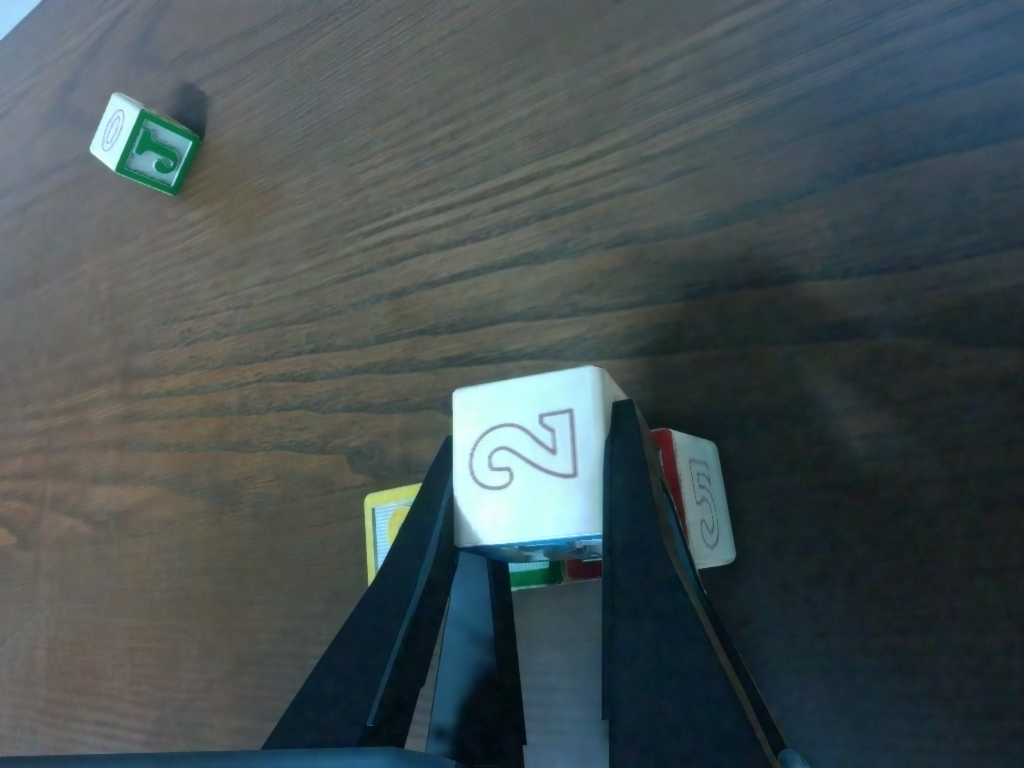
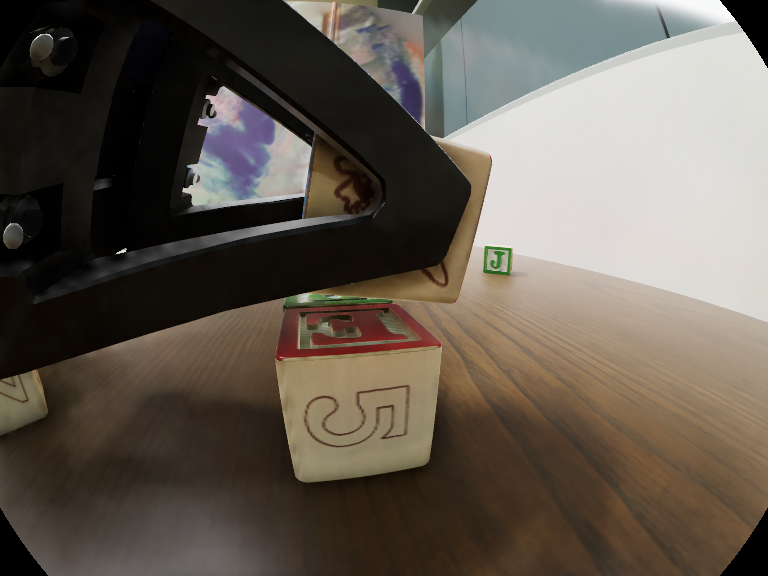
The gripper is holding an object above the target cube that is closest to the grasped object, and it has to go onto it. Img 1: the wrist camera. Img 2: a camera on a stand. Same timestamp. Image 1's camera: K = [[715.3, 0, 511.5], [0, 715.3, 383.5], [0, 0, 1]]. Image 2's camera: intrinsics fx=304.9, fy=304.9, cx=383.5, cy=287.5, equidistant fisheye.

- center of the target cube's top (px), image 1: (617, 505)
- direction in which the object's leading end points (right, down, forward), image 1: [0.38, 0.31, 0.87]
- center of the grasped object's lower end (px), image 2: (366, 273)
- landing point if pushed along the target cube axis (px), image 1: (596, 488)
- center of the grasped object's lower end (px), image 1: (575, 486)
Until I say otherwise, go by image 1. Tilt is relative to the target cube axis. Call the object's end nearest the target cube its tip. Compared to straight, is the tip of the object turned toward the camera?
No
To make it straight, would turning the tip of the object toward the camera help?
Yes
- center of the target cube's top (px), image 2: (350, 324)
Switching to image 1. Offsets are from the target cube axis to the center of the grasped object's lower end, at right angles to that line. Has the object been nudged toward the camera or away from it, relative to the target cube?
Away from it
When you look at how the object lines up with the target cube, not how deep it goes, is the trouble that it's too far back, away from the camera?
Yes
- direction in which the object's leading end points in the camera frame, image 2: [-0.18, 0.91, 0.37]
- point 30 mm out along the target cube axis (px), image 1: (547, 502)
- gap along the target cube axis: 10.0 mm
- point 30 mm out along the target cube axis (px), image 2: (350, 177)
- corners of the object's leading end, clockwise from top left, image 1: (509, 428), (637, 409), (651, 553), (513, 564)
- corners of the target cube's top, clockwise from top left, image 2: (283, 307), (398, 301), (448, 345), (271, 359)
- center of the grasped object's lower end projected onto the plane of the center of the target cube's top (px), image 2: (366, 316)
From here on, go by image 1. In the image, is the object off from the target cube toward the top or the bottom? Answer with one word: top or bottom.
top
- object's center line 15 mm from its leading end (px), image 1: (552, 472)
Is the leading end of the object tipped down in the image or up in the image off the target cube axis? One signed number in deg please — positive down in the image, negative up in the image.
9
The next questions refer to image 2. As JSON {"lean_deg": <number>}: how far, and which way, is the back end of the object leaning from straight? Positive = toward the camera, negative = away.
{"lean_deg": 10}
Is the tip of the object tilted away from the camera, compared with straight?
Yes
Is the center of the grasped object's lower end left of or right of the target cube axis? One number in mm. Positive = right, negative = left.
3.5
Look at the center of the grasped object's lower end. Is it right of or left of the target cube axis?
right
